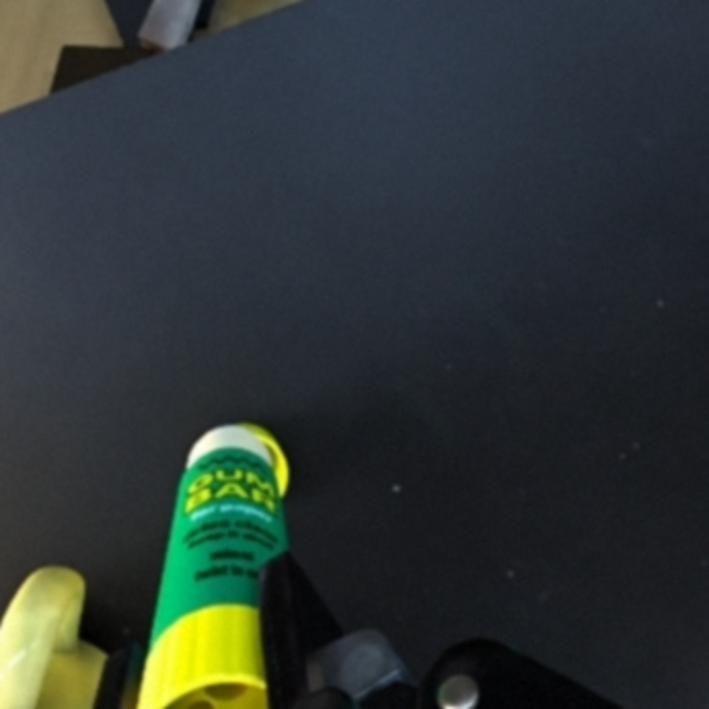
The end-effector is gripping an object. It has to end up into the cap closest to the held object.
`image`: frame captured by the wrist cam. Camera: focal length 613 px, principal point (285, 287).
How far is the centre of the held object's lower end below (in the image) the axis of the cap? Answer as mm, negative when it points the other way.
-8.7
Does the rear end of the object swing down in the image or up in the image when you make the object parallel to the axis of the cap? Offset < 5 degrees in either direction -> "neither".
Up
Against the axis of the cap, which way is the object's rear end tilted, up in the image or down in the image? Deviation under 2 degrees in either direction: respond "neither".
Down
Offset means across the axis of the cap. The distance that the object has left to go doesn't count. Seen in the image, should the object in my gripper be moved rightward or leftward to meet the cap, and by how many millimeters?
Rightward, 5.5 mm
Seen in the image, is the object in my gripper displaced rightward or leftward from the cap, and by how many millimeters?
Leftward, 5.5 mm
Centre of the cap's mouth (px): (245, 475)
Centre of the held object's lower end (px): (230, 460)
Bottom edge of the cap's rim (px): (245, 515)
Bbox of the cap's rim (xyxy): [206, 436, 283, 515]
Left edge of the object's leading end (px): (192, 461)
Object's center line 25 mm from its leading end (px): (229, 496)
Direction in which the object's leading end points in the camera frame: [-0.08, -0.15, 0.99]
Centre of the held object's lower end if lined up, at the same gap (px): (246, 487)
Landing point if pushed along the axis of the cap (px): (230, 451)
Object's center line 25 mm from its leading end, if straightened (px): (230, 476)
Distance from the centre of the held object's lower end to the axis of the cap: 10.3 mm
